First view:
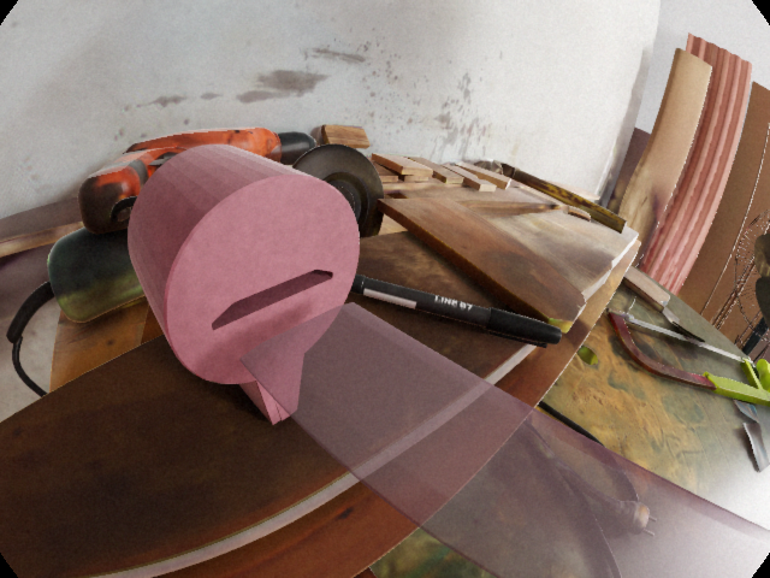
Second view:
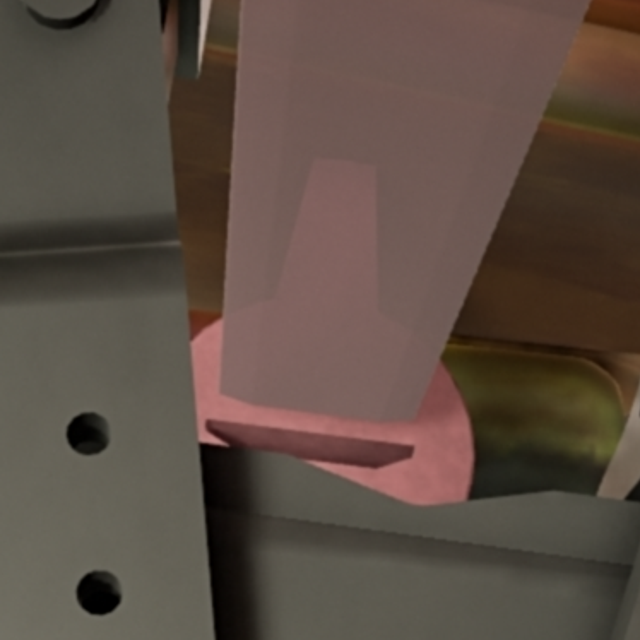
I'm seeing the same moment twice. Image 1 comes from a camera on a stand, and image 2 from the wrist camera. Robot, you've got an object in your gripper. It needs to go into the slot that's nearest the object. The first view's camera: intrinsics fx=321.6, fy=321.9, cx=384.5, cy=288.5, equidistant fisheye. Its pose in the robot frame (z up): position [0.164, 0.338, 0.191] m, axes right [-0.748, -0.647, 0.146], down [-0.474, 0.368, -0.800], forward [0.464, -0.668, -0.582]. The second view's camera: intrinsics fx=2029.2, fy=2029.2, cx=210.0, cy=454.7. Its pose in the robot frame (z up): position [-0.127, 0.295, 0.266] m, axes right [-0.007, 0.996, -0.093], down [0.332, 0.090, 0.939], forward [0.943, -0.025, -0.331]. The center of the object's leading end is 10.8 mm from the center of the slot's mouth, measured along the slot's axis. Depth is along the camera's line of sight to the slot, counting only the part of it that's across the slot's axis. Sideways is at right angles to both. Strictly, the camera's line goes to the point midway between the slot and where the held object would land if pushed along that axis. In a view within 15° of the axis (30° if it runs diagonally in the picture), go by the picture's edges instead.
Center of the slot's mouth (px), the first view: [277, 293]
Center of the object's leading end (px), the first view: [302, 326]
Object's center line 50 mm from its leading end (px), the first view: [485, 456]
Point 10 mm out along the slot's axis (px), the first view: [301, 313]
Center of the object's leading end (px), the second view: [316, 408]
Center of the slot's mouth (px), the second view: [308, 446]
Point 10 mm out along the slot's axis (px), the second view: [311, 427]
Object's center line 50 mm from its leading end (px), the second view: [336, 322]
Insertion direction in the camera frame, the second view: [-0.01, 0.33, 0.94]
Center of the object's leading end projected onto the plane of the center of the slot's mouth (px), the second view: [312, 428]
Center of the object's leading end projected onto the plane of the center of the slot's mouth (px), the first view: [277, 304]
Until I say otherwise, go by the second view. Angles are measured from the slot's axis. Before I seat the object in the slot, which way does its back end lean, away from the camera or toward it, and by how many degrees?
Toward the camera, by 5.3 degrees.
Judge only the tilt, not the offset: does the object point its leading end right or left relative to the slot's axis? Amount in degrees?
Left, 1.2°
